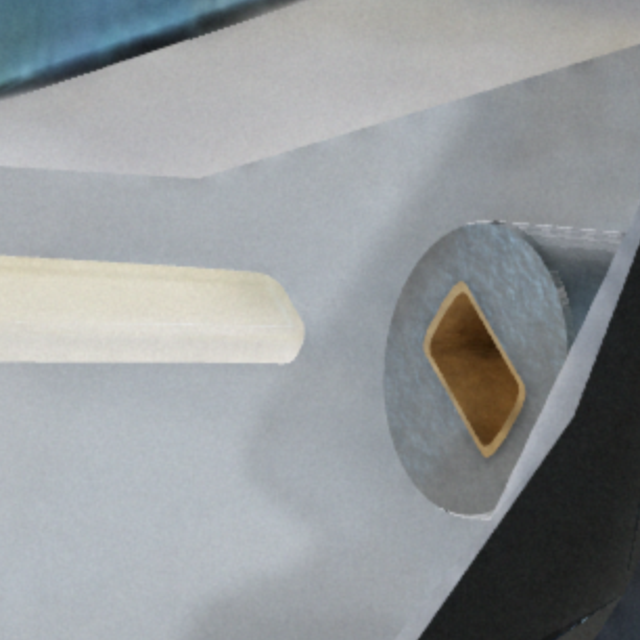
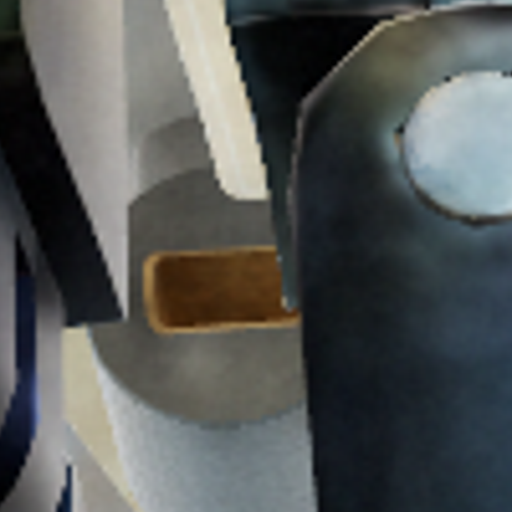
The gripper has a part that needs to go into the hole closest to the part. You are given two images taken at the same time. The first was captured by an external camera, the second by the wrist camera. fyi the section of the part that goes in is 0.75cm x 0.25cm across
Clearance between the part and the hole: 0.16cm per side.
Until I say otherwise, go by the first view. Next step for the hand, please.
Shift the part 2.5 mm down in the image and 3.2 mm toward the camera. Then push it straight in.
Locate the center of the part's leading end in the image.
(287, 318)
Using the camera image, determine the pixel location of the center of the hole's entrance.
(473, 369)
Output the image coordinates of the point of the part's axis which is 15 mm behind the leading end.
(115, 308)
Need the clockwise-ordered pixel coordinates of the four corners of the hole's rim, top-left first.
(462, 286), (525, 394), (485, 452), (423, 343)
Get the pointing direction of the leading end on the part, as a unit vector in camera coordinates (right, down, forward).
[0.76, 0.03, 0.65]
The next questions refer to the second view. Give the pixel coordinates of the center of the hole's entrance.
(227, 288)
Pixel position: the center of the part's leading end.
(272, 183)
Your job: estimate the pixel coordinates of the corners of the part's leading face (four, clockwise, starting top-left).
(220, 172), (323, 163), (325, 195), (221, 204)
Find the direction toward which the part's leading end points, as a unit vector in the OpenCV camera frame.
[0.05, 0.57, 0.82]
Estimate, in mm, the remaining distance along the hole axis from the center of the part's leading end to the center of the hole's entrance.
14.4 mm
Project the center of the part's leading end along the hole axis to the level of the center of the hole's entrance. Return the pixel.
(283, 280)
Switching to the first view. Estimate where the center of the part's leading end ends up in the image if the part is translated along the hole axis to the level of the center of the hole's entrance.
(448, 331)
